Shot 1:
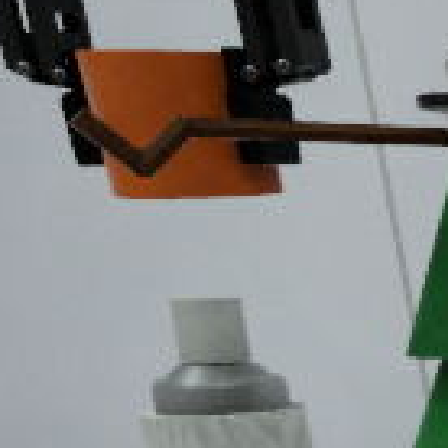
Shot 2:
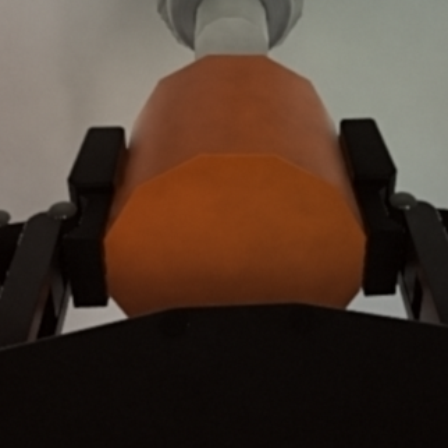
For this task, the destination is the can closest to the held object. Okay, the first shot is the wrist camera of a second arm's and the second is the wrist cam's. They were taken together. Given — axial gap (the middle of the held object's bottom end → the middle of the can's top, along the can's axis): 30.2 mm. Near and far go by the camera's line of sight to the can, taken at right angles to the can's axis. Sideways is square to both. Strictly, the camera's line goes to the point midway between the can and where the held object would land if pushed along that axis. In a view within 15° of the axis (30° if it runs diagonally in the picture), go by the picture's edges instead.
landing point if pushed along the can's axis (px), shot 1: (219, 296)
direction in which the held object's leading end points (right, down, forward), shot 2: [-0.06, -0.42, 0.90]
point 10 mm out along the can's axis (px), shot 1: (199, 263)
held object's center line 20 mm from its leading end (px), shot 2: (235, 198)
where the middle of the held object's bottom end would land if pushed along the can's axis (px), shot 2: (233, 75)
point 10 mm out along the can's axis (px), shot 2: (231, 71)
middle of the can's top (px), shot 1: (205, 297)
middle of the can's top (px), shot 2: (231, 51)
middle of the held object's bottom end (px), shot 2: (234, 145)
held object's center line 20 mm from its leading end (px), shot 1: (185, 124)
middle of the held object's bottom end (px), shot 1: (202, 194)
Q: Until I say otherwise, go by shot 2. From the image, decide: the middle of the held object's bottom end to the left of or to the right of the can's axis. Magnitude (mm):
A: 0 mm
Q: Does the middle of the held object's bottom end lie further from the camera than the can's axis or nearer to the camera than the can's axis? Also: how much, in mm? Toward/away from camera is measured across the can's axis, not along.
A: 7 mm further
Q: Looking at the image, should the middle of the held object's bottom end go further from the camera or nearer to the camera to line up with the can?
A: nearer
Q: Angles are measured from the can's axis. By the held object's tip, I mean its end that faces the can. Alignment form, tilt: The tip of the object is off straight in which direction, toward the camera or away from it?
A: The tip is off straight by 6° away from the camera.
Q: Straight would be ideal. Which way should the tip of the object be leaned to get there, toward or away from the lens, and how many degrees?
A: Toward the lens, 6°
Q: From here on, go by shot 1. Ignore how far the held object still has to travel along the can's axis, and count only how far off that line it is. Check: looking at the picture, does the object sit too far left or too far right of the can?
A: Too far right
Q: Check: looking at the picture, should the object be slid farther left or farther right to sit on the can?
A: Farther left
